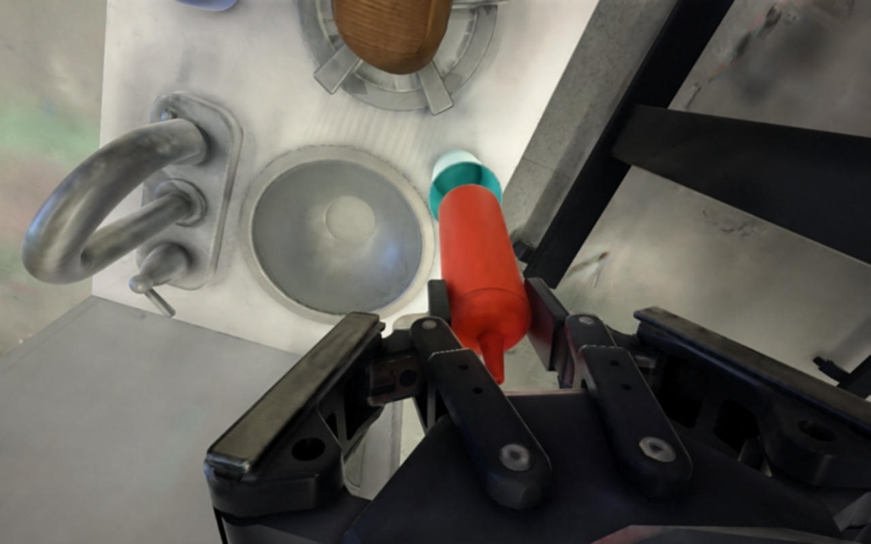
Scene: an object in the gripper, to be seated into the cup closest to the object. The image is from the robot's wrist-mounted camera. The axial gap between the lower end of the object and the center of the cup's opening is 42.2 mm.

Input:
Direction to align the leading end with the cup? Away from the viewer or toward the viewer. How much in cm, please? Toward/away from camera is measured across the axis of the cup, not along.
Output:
0.62 cm away

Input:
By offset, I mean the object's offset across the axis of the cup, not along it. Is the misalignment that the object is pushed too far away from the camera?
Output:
No

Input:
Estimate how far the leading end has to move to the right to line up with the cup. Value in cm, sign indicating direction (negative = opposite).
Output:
0.03

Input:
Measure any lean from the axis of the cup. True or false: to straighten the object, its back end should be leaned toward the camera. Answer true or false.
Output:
true

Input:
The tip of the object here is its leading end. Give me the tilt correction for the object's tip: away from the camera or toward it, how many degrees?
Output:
Away from the camera, 11.7°
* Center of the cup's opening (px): [465, 199]
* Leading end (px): [468, 211]
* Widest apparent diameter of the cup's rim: 72 px
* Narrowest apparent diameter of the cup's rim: 68 px
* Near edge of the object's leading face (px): [459, 185]
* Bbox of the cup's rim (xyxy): [429, 163, 501, 232]
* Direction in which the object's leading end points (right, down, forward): [-0.02, -0.63, 0.77]
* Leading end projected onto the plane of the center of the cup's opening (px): [462, 190]
